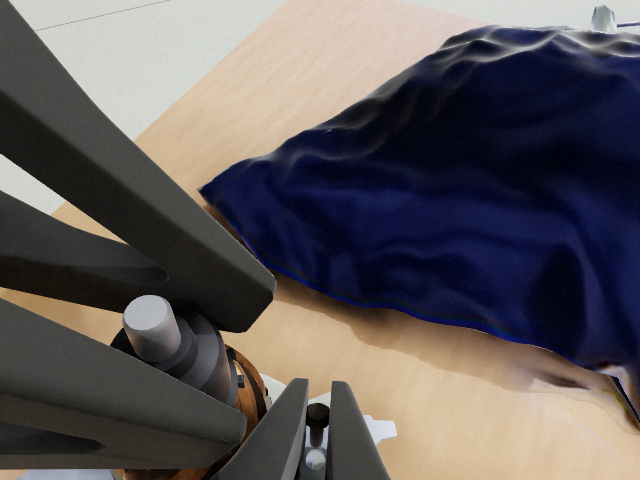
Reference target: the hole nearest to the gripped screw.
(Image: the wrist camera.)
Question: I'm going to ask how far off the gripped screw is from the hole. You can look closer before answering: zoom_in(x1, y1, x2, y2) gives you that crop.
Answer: zoom_in(270, 380, 370, 480)
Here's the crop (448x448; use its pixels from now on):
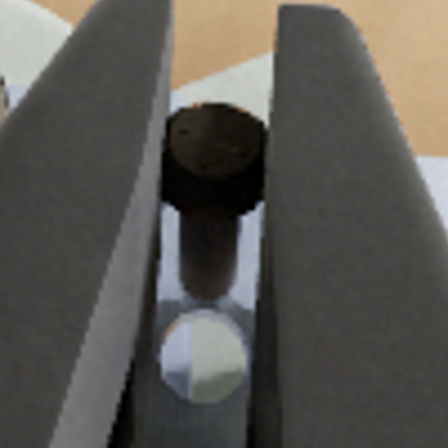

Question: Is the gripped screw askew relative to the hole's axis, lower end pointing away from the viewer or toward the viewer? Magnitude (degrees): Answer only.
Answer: toward, 15.8 deg

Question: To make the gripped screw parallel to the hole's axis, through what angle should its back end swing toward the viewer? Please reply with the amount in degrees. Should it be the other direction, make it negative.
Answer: +15.8

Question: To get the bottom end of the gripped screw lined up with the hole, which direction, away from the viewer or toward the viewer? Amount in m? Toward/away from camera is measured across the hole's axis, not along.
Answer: toward, 0.002 m

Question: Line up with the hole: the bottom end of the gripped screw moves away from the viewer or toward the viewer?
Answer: toward
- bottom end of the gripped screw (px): (206, 279)
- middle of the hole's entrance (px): (203, 355)
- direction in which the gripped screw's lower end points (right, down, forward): [-0.04, 0.83, 0.56]
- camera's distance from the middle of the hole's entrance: 11.7 cm
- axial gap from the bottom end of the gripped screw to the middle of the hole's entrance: 0.005 m
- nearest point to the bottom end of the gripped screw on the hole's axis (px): (206, 322)
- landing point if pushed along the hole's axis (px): (204, 314)
